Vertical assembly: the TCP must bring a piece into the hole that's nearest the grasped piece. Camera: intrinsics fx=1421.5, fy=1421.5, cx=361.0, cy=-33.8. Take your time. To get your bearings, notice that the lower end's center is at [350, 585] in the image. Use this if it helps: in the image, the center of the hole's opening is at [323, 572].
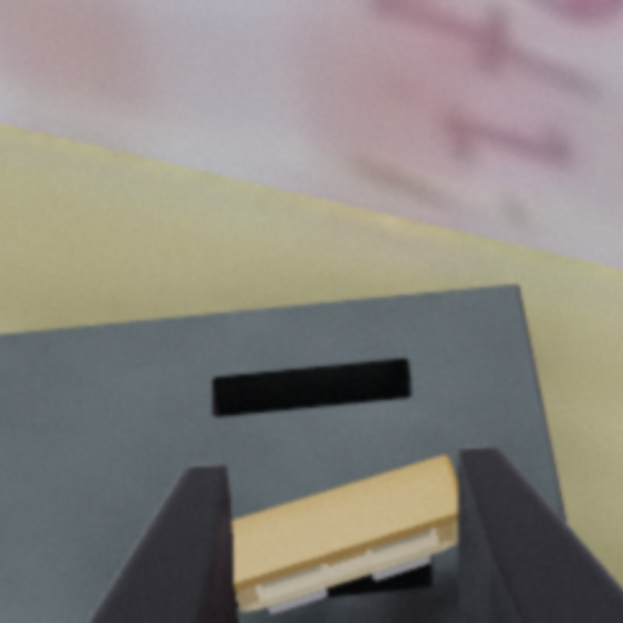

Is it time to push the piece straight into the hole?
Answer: No. Tilt the piece's top 10.6° away from the camera, pivoting on its lower end. Turn it 11.3° clockwise, as seen from its top. Move the piece 2.1 mm left and 2.3 mm away from the camera. Then push it straight in.

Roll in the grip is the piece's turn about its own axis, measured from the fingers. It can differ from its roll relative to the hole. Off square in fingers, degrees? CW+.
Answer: -12.6°

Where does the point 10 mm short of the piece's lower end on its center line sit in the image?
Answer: [344, 550]

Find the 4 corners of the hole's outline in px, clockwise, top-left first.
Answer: [212, 559], [430, 537], [436, 586], [213, 609]

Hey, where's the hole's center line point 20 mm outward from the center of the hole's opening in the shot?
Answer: [306, 449]

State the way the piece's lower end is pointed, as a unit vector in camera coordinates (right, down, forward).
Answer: [0.04, 0.62, 0.79]

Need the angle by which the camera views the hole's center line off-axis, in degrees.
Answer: 26.1

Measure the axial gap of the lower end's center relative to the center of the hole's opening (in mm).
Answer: 1.7

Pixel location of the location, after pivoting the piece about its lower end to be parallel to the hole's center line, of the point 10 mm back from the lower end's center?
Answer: [343, 526]

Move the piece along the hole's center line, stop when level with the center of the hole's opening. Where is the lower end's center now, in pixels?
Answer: [351, 594]
